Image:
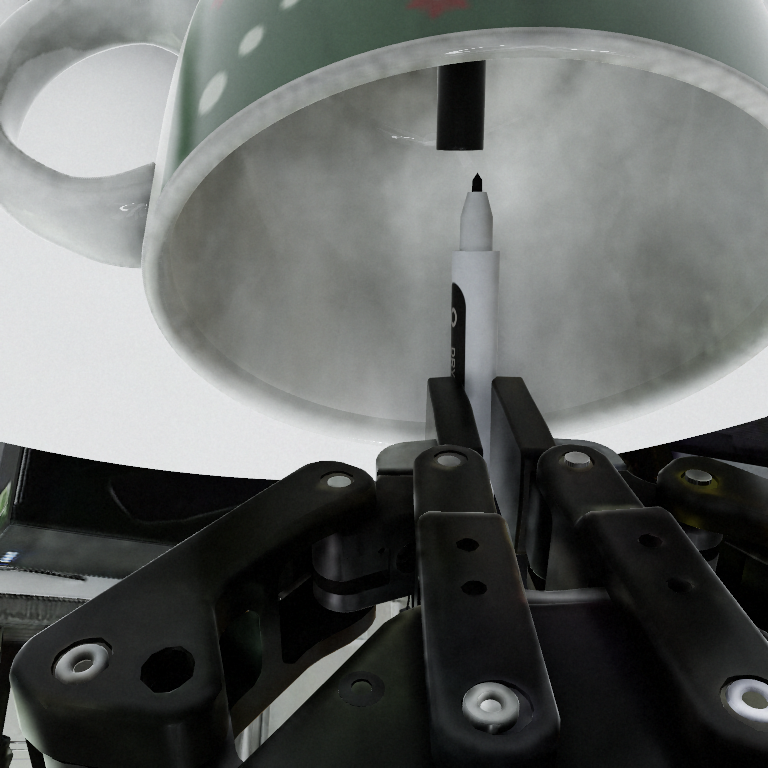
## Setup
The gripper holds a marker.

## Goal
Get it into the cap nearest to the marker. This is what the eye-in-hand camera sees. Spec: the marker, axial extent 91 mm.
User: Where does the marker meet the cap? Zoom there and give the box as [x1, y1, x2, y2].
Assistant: [400, 90, 640, 330]
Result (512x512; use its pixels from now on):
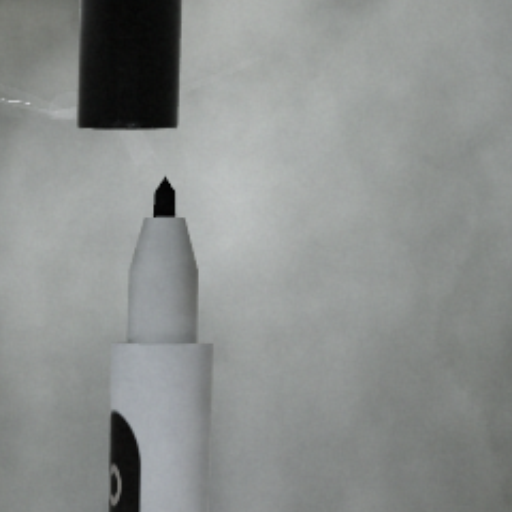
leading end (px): (165, 175)
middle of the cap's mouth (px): (127, 128)
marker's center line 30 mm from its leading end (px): (159, 484)
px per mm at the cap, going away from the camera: 0.2
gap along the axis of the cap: 4.5 mm
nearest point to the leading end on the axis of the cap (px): (126, 175)
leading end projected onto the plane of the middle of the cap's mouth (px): (166, 127)
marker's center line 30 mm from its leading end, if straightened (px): (155, 481)
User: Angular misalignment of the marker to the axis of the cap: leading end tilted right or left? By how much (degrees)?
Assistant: left, 1 deg
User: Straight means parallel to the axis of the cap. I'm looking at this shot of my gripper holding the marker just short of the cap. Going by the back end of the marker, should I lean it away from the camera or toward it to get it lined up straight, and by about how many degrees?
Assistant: Away from the camera, 5°
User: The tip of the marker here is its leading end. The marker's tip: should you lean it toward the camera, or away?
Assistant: toward
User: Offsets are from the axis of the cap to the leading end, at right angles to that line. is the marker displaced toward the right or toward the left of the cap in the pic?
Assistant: toward the right
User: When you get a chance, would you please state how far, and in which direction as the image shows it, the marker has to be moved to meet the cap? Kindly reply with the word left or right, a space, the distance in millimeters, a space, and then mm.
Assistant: left 3.8 mm
